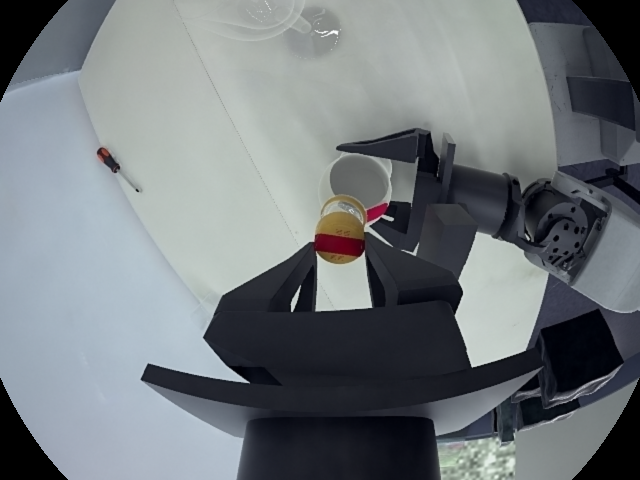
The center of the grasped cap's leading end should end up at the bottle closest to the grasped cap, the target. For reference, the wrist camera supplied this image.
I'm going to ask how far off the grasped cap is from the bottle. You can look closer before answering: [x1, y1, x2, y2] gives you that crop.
[280, 180, 380, 280]
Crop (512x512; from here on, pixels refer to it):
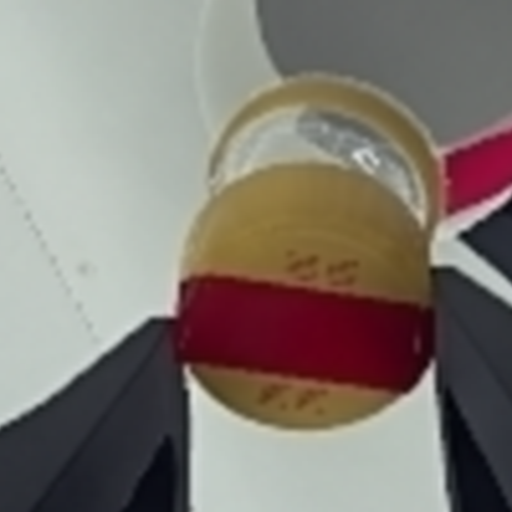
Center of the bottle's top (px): [298, 250]
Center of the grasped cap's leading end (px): [306, 272]
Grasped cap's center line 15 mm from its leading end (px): [307, 347]
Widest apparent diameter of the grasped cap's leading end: 250 px
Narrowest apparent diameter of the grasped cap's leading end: 211 px
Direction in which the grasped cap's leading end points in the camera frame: [0.06, -0.56, 0.82]
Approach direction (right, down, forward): [0.28, -0.55, 0.79]
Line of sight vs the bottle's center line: 33.6 degrees
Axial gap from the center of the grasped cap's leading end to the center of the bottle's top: 5.5 mm
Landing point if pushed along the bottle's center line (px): [315, 248]
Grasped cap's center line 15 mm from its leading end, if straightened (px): [276, 345]
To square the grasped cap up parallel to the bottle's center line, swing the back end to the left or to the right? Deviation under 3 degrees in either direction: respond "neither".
Left
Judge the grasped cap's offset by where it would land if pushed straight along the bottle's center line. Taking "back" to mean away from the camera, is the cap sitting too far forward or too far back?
too far forward
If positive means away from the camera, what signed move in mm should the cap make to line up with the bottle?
+1.1 mm
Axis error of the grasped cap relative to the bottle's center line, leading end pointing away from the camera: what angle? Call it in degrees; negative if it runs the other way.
4.0
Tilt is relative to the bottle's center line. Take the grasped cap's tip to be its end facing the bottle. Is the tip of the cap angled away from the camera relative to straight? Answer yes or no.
yes
